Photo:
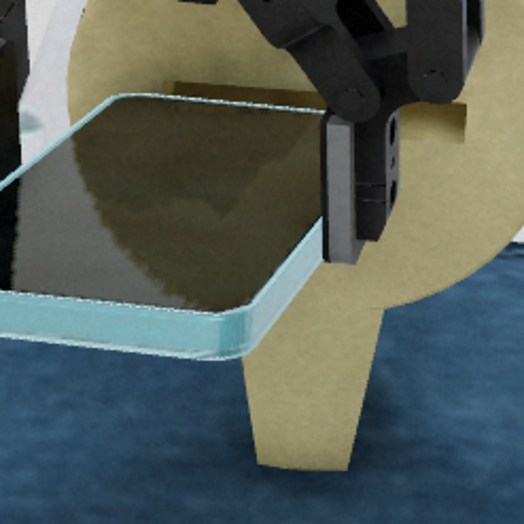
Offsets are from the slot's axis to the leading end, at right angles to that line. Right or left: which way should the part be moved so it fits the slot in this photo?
right

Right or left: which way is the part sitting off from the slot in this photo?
left

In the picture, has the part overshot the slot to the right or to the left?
It has overshot to the left.

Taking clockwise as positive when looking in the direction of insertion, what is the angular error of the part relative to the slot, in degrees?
-2°

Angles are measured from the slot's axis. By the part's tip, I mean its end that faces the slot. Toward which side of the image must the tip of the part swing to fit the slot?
Left

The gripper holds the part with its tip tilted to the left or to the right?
The tip is tilted to the right.

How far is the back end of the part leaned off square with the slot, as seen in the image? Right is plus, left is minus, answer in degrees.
-11°

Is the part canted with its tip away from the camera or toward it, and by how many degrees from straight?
Tip away from the camera, 14°

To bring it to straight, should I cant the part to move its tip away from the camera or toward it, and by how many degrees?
Tip toward the camera, 14°
